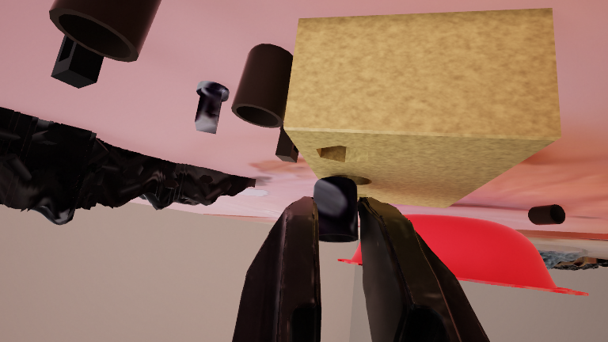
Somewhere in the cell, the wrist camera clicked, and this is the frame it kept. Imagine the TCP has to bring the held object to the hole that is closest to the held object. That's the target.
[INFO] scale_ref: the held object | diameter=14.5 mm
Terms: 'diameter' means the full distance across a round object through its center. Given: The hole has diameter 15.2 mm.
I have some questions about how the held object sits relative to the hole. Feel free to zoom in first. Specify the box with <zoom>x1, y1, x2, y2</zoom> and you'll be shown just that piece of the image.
<zoom>270, 120, 400, 250</zoom>
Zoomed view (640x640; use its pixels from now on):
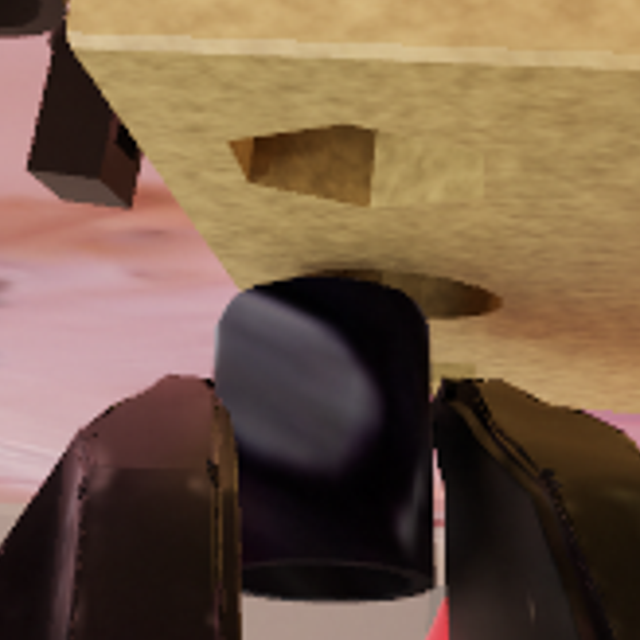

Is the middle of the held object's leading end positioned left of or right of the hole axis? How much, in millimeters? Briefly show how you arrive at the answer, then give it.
Leading end at (322, 292), hole at (394, 295)
Gap along the axis ≈ 1.3 mm
Pushed straight in, it lands at (324, 273)
Its miss has a component of 71.4 px left
Scale that way ≈ 14.28 px/mm
Offset = 71.4 / 14.28 = 5.0 mm
Final answer: Left, 5.0 mm

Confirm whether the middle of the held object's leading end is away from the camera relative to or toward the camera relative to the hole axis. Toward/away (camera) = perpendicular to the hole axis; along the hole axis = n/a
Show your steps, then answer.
Leading end at (322, 292), hole at (394, 295)
Gap along the axis ≈ 1.3 mm
Pushed straight in, it lands at (324, 273)
Its miss has a component of 15.3 px toward the camera
Scale that way ≈ 3.12 px/mm
Offset = 15.3 / 3.12 = 4.9 mm
Final answer: Toward

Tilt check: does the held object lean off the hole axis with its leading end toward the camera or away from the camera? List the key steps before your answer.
If it were straight, the held object would be seen about 78° from end-on
It's seen about 69° from end-on
Its rear end leans 78 - 69 = 9° toward the camera, so its leading end points away from the camera
Final answer: Away

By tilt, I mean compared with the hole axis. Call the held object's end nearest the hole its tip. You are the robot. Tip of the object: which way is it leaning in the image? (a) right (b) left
b

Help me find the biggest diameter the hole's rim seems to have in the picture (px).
216 px

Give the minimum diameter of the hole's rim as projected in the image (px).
46 px

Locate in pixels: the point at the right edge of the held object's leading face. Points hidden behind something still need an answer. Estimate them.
(420, 293)

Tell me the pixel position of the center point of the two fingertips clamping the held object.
(319, 397)

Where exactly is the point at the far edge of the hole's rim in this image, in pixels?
(389, 317)

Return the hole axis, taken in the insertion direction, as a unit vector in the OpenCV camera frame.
[0.12, -0.97, 0.23]

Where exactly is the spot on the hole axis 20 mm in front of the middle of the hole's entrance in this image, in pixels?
(369, 577)

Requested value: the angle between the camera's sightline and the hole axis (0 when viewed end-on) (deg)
78°

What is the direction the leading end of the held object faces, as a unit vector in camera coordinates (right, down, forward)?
[0.04, -0.92, 0.38]

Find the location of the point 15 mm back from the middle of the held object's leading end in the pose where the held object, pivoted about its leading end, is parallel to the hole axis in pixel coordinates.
(301, 510)
